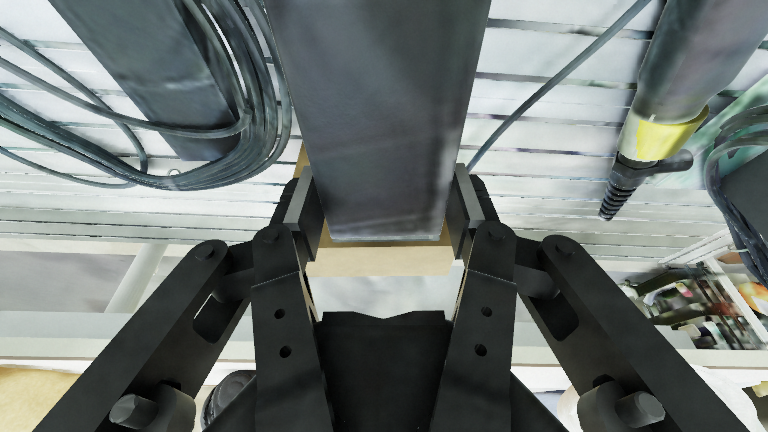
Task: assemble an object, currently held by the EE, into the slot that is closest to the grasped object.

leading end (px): (385, 222)
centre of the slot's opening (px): (385, 225)
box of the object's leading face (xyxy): [330, 207, 441, 239]
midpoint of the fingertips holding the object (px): (384, 185)
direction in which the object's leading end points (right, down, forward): [0.06, 0.65, 0.76]
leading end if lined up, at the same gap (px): (383, 200)
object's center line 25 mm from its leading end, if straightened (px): (382, 191)
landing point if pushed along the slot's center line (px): (387, 246)

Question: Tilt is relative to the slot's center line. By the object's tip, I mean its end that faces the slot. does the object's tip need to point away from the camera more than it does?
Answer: yes

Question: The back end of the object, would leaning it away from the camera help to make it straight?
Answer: No

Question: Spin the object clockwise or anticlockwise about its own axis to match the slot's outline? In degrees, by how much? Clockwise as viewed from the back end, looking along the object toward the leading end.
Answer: 1° clockwise

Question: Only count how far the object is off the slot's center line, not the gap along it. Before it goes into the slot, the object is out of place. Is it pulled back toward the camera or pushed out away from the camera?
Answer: Pulled back
